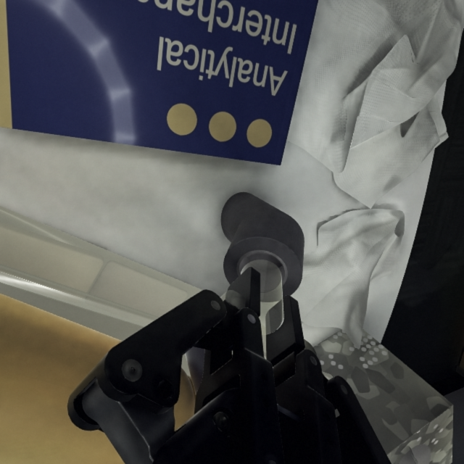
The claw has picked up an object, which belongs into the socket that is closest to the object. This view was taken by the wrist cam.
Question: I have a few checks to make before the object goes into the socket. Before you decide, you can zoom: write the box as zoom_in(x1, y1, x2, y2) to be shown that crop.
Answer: zoom_in(200, 220, 330, 350)
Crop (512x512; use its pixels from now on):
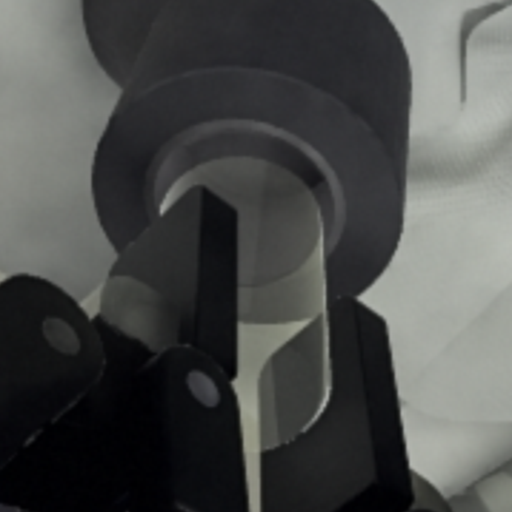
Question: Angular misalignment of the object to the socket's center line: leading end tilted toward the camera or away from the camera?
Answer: away
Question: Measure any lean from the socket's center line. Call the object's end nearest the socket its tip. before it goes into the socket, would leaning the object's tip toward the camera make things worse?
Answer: no
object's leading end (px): [239, 224]
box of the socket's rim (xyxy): [154, 128, 334, 276]
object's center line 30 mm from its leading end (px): [238, 349]
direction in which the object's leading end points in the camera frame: [0.09, -0.47, 0.88]
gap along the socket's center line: 4.8 mm
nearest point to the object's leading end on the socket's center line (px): [238, 221]
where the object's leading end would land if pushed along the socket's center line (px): [244, 207]
